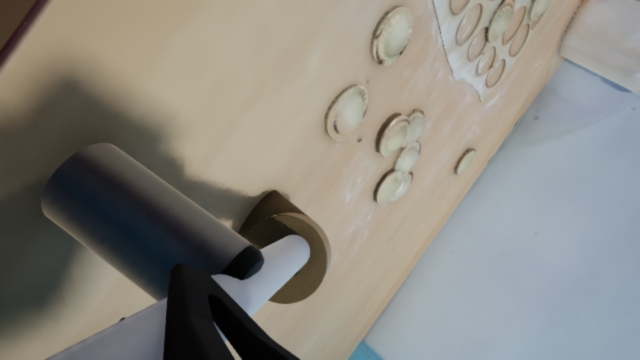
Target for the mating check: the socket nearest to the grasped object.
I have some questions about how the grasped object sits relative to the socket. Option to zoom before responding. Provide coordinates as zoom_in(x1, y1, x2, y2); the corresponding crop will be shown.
zoom_in(240, 200, 340, 300)
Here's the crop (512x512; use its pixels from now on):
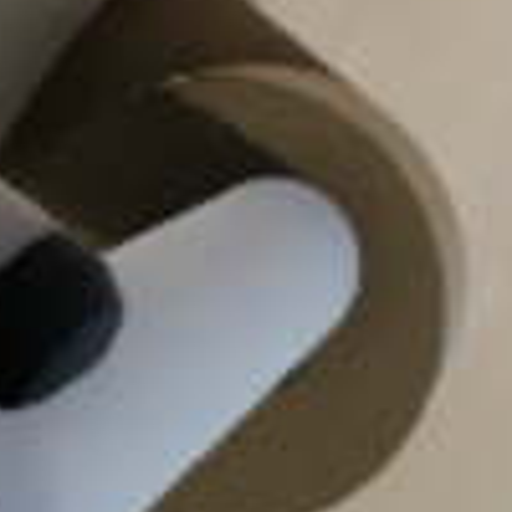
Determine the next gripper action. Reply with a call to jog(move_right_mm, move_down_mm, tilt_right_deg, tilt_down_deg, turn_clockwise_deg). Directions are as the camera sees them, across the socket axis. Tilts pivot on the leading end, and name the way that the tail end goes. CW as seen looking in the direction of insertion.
jog(-8.6, 6.7, 0, 1, 0)
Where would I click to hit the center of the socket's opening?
(220, 305)
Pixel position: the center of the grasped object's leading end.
(275, 263)
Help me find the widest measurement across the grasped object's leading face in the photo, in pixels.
173 px
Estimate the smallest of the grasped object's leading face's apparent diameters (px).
166 px
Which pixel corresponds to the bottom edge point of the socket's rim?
(220, 406)
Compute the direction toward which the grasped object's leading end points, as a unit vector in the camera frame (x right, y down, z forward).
[0.15, 0.01, 0.99]
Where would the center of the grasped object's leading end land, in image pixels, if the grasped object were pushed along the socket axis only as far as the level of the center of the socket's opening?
(279, 260)
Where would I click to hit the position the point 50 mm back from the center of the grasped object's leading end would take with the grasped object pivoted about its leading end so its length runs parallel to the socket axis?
(184, 336)
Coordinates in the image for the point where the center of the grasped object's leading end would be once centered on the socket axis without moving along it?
(215, 309)
